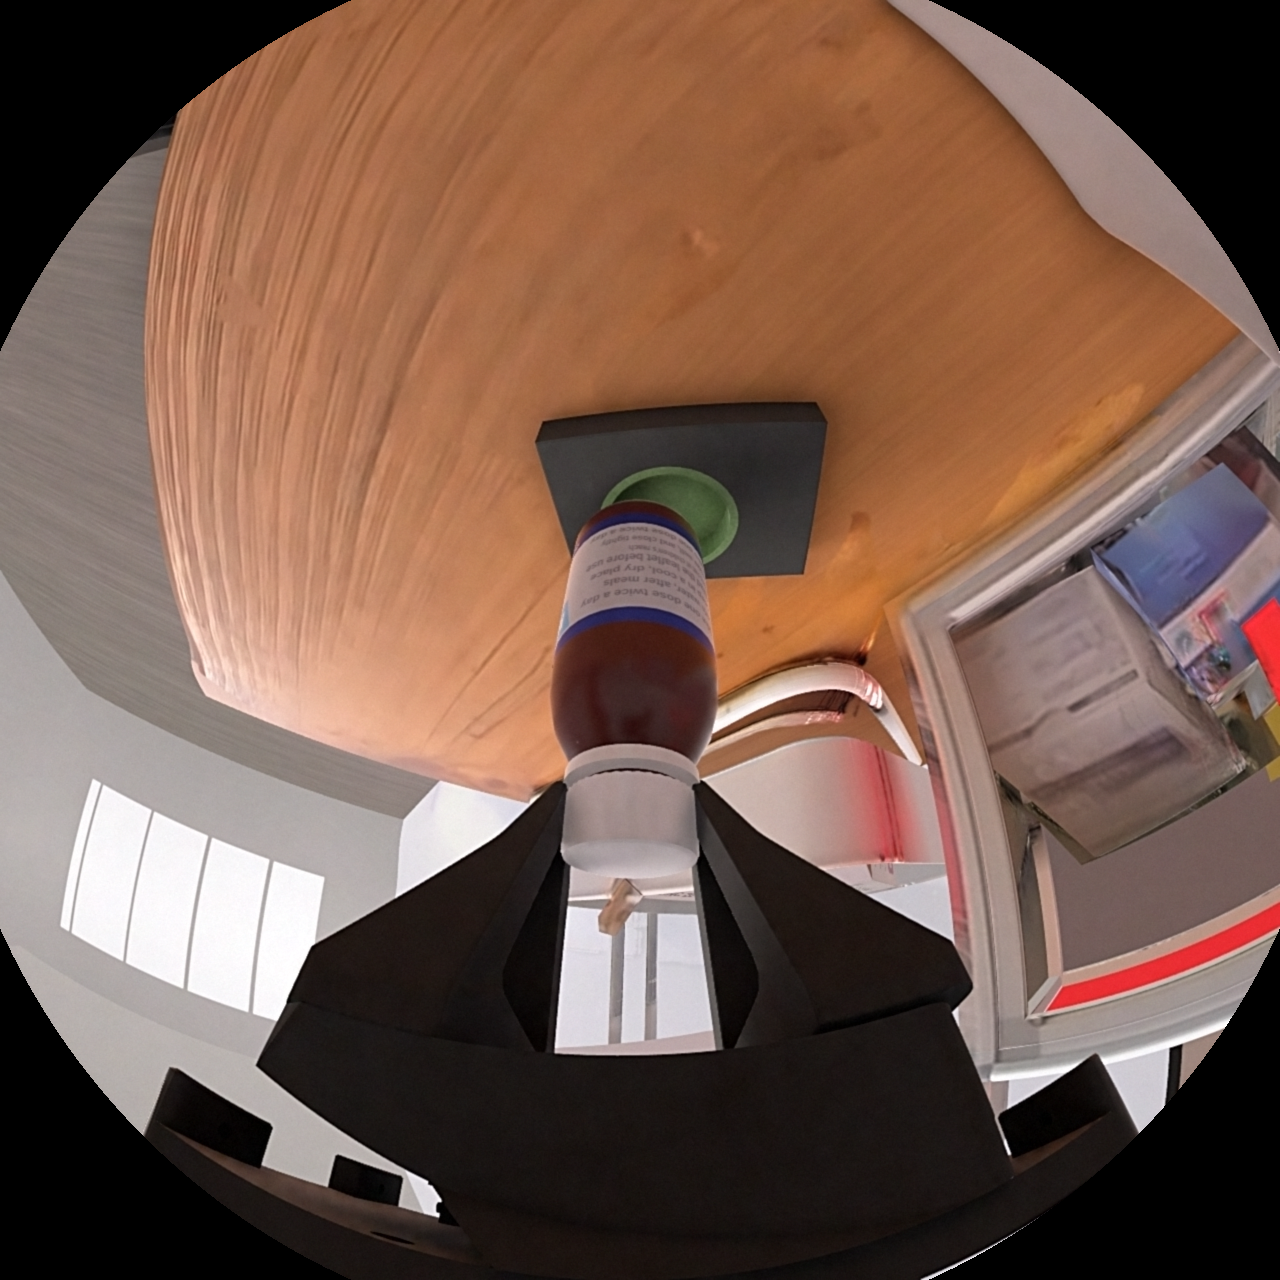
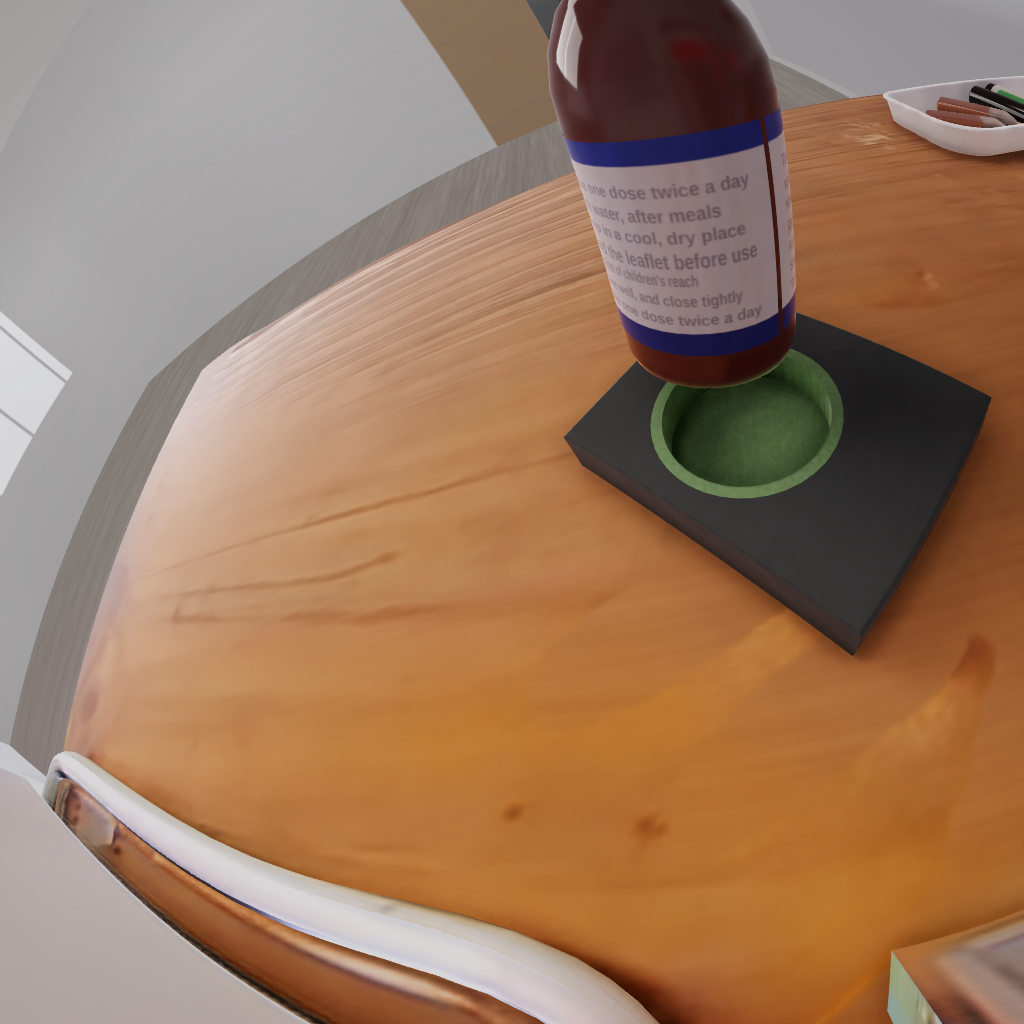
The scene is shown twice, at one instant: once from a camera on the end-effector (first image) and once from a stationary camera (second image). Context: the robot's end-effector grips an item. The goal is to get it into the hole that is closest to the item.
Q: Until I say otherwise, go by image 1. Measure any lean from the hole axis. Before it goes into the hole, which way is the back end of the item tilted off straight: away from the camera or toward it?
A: The back end is tilted 8° toward the camera.
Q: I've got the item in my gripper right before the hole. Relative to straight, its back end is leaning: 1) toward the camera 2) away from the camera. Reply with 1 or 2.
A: 1
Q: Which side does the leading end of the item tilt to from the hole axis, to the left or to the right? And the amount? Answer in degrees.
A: 1 degree left
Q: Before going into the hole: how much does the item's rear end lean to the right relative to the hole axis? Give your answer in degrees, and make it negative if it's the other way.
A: 1
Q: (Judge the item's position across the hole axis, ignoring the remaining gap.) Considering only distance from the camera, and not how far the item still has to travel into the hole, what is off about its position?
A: It is too close to the camera
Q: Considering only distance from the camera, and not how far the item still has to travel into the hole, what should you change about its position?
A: Move it farther from the camera
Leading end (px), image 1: x=638, y=548
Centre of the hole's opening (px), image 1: x=668, y=523
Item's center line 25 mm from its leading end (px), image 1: x=636, y=593
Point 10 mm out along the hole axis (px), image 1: x=669, y=541
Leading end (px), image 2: x=711, y=338
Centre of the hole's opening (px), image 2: x=745, y=411
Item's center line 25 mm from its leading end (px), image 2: x=699, y=255
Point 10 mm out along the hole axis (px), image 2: x=740, y=387
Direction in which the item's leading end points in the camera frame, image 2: [0.34, 0.57, 0.74]
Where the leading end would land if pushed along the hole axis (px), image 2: x=723, y=384
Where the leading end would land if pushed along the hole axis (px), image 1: x=639, y=516
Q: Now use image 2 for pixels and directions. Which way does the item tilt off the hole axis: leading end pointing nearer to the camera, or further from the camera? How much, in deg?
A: 5 degrees nearer
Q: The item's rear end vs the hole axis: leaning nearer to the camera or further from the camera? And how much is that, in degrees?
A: 5 degrees further
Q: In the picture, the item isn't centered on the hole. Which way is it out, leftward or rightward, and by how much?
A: Leftward, 4.4 mm
